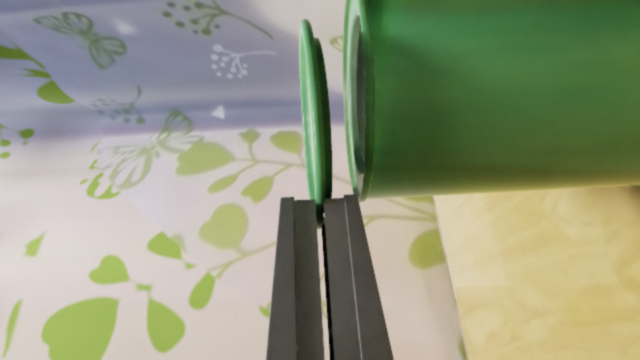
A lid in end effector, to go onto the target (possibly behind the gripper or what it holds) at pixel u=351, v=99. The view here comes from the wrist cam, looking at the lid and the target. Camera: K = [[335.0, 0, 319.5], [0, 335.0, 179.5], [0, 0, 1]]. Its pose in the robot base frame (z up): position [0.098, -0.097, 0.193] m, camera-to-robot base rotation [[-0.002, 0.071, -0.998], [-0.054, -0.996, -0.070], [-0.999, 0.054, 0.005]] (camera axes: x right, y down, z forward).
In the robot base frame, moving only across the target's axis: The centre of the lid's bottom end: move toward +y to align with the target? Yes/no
yes
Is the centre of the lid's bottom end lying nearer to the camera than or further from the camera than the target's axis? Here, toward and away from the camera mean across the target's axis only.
nearer
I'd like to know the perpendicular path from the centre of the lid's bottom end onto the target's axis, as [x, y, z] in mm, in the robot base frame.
[-19.6, 15.3, 0.0]
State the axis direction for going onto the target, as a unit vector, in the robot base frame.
[0.00, 0.00, -1.00]
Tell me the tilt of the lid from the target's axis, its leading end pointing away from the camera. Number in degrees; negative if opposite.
5
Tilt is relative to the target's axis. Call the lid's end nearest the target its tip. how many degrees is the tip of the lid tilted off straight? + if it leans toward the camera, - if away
-5°
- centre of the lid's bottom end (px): (320, 128)
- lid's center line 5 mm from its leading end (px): (309, 129)
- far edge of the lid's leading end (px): (314, 126)
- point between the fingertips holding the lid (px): (318, 216)
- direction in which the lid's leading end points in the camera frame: [0.99, -0.08, 0.08]
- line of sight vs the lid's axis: 85°
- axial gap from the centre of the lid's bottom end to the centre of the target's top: 1.61 cm
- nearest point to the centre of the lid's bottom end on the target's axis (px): (319, 101)
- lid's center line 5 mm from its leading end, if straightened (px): (309, 129)
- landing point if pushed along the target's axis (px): (357, 126)
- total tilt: 5°
